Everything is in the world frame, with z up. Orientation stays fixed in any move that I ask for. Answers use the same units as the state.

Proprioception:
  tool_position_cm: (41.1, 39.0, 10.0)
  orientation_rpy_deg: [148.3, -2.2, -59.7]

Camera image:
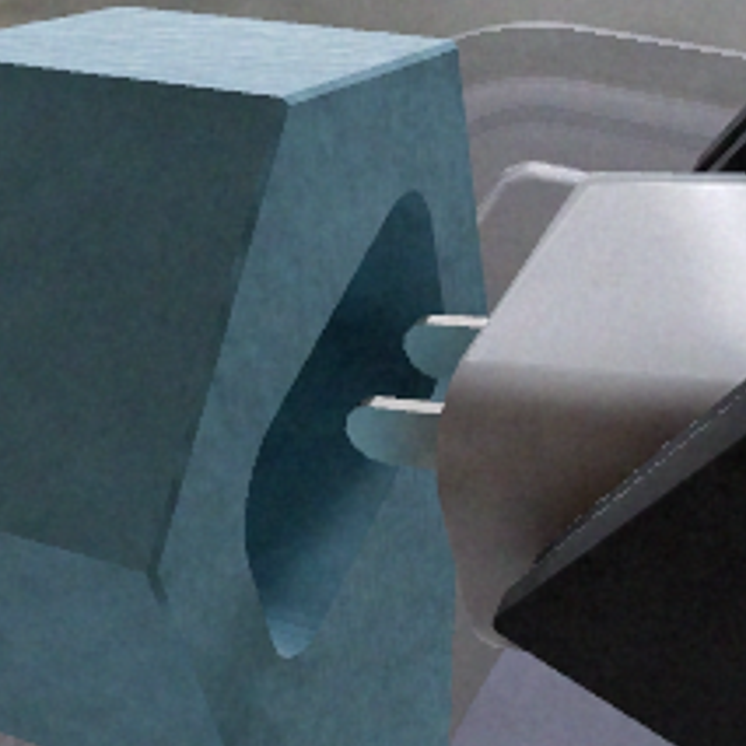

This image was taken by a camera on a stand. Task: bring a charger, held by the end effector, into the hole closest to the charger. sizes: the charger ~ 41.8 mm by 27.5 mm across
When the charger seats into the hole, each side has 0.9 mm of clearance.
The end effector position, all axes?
(41.1, 39.0, 10.0)
